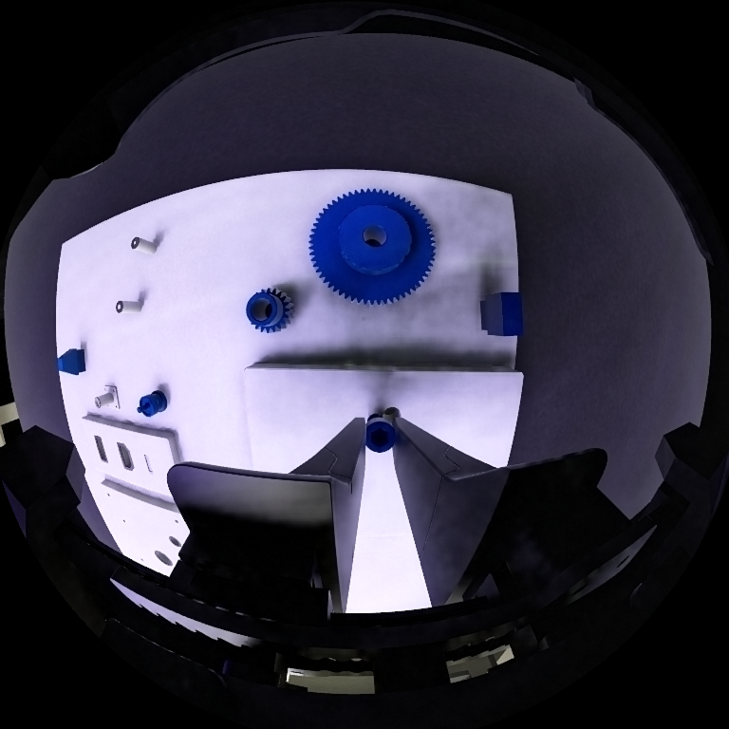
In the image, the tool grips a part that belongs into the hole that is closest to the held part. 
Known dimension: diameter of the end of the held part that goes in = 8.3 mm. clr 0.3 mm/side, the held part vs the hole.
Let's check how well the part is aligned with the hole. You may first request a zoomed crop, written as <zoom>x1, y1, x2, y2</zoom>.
<zoom>310, 370, 410, 470</zoom>
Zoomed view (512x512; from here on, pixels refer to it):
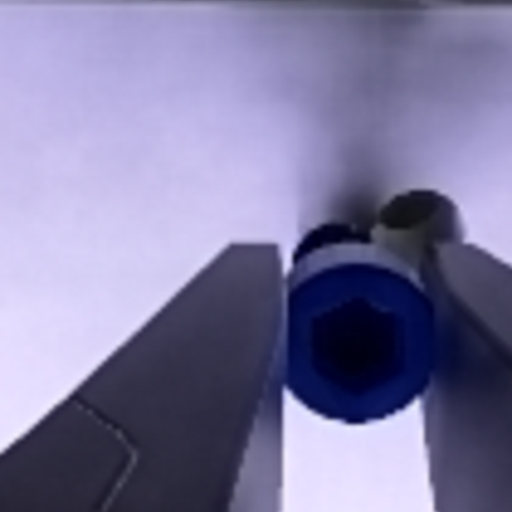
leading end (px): (334, 264)
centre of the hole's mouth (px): (419, 234)
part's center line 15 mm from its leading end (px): (344, 302)
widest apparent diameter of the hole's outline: 94 px
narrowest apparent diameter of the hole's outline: 85 px
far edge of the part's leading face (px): (348, 304)
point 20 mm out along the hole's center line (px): (453, 316)
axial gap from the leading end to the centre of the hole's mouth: 0.0017 m
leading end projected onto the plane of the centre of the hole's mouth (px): (333, 257)
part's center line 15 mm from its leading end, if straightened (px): (349, 327)
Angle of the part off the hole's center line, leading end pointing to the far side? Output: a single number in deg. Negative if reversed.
+9
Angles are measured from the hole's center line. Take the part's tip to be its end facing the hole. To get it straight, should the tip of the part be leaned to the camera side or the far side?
Lean it 9° to the camera side.
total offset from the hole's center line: 0.0086 m
